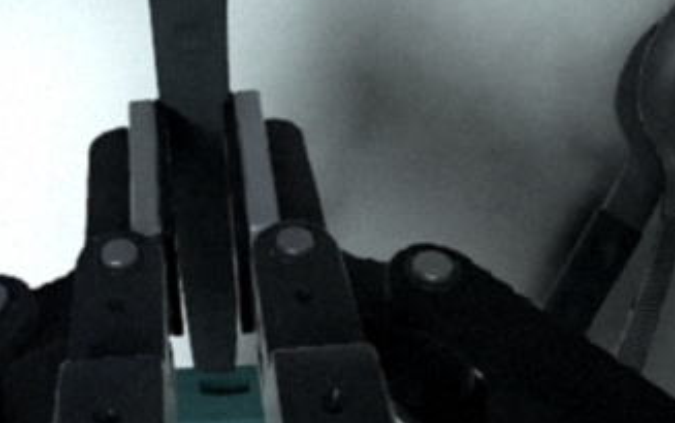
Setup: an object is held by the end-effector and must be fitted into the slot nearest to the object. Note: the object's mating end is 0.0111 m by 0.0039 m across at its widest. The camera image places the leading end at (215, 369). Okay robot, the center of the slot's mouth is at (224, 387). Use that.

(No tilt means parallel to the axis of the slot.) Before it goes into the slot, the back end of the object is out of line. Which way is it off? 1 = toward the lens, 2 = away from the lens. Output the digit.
1
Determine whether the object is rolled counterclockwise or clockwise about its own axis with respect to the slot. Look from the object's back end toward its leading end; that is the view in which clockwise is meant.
Clockwise
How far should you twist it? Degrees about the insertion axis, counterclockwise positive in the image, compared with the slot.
+5
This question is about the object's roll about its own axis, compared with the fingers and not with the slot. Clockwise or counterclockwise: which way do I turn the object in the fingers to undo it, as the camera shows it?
counterclockwise
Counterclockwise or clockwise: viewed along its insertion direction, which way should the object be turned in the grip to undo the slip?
It should be turned counterclockwise in the grip.
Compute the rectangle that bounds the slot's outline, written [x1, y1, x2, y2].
[198, 377, 250, 395]
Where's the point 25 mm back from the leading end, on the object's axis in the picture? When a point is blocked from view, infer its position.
(211, 302)
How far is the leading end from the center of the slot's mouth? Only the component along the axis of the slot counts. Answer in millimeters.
5.4 mm
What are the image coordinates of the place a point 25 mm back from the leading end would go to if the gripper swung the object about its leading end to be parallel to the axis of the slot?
(209, 287)
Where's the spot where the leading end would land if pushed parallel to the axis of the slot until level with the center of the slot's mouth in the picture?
(216, 385)
